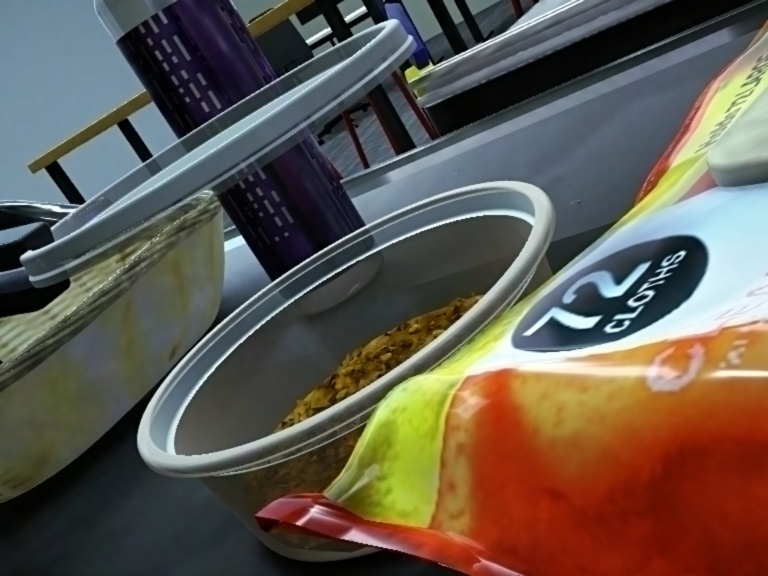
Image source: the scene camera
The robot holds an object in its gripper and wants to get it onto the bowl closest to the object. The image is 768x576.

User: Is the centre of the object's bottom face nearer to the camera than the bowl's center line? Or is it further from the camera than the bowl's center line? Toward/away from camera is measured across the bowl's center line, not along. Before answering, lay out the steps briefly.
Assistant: Lower end at [226, 158], bowl at [335, 304]
Gap along the axis ≈ 41.7 mm
Pushed straight on, it lands at [304, 279]
Its miss has a component of 37.4 px further from the camera
Scale that way ≈ 0.99 px/mm
Offset = 37.4 / 0.99 = 37.8 mm
Final answer: Further

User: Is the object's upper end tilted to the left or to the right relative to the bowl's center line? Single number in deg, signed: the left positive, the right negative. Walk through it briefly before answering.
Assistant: Lower end at [226, 158]
10 mm back along its center line: [205, 127]
If it were straight, that would be at [206, 127]
The difference has a component of 0.4 px to the left
At about 3.63 px/mm, that's 0.4 / 3.63 = 0.1 mm
Its upper end leans asin(0.1 / 10) = 1° that way, so its lower end points to the right
Final answer: 1

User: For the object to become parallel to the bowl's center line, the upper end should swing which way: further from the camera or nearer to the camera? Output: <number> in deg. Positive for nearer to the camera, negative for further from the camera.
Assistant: 0
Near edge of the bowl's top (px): [387, 381]
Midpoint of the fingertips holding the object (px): [45, 264]
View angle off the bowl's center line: 73 degrees
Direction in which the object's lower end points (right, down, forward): [0.50, 0.81, 0.31]
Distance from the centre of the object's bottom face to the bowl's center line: 37.8 mm
